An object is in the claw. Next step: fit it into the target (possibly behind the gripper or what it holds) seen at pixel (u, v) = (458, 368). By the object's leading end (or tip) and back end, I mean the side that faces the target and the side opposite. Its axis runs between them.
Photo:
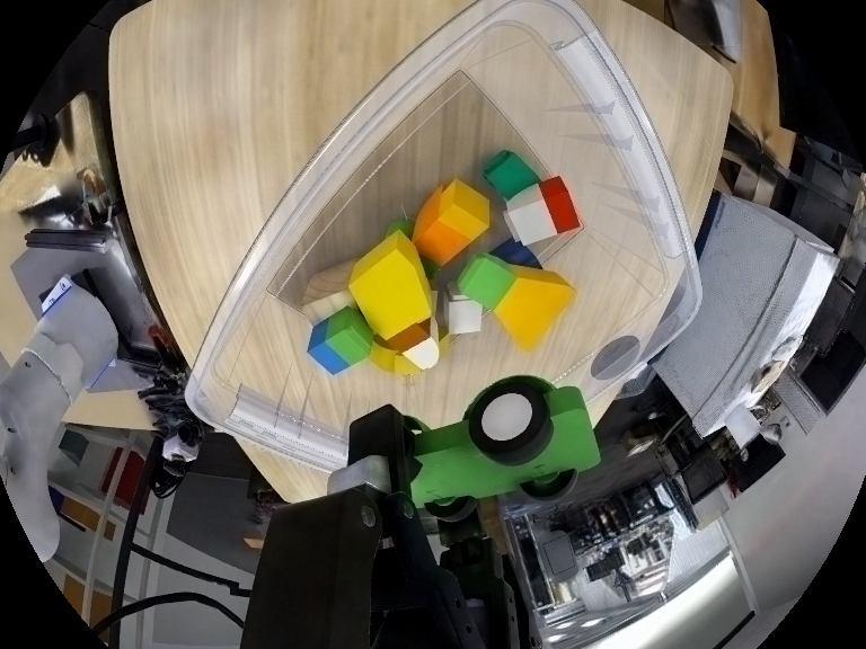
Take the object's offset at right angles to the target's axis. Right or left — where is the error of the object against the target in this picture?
Left
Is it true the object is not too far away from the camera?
Yes
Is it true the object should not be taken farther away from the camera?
No
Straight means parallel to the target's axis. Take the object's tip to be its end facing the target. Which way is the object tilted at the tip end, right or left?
Right
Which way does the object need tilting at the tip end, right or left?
Left
